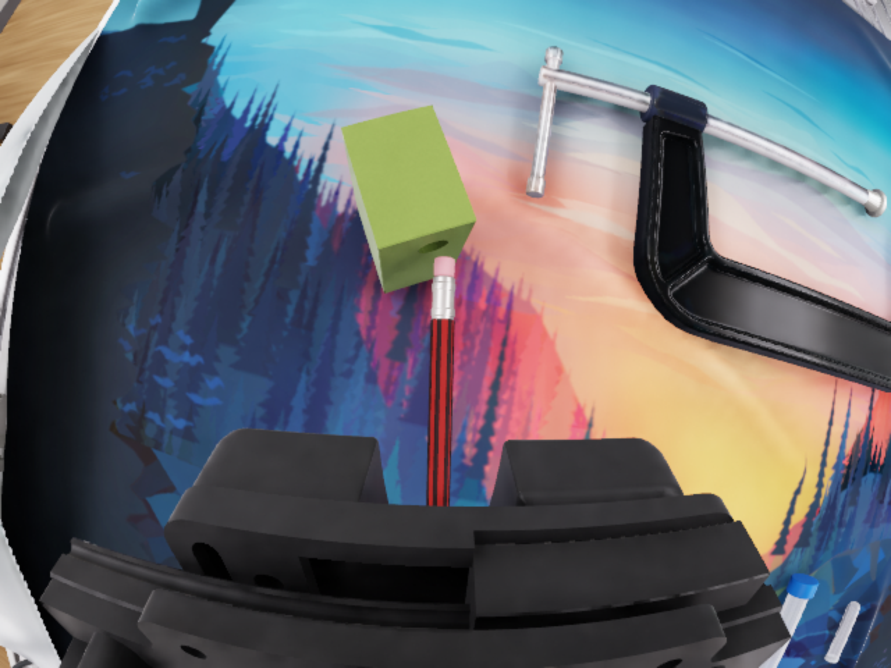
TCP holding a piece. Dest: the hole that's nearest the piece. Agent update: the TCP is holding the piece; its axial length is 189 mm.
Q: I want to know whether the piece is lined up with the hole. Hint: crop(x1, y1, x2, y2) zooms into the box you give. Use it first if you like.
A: crop(400, 190, 560, 350)
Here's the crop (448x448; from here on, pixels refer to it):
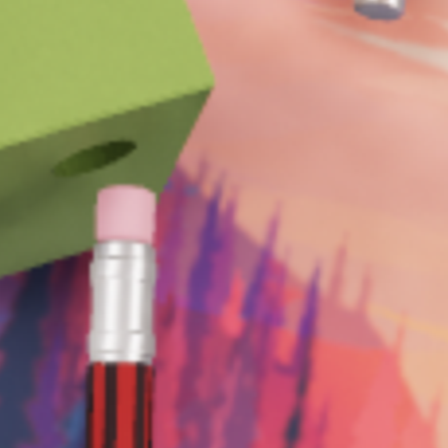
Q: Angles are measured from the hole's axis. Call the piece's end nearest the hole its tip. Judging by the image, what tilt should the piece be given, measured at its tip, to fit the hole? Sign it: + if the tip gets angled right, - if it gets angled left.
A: -20°
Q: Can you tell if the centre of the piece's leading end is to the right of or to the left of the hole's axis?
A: Right
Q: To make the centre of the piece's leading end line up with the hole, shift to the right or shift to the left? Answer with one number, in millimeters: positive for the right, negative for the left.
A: -3
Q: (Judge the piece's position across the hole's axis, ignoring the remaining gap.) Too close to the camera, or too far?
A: Too close.
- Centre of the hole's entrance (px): (94, 158)
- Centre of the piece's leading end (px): (125, 191)
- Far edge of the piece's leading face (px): (127, 197)
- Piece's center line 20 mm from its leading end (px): (121, 349)
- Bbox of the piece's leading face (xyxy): [97, 184, 154, 197]
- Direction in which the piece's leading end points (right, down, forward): [0.03, -1.00, 0.07]
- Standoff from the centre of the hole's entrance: 7 mm
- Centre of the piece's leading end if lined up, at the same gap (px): (110, 206)
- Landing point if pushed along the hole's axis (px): (108, 141)
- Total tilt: 20°
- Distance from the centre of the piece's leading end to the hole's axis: 6 mm
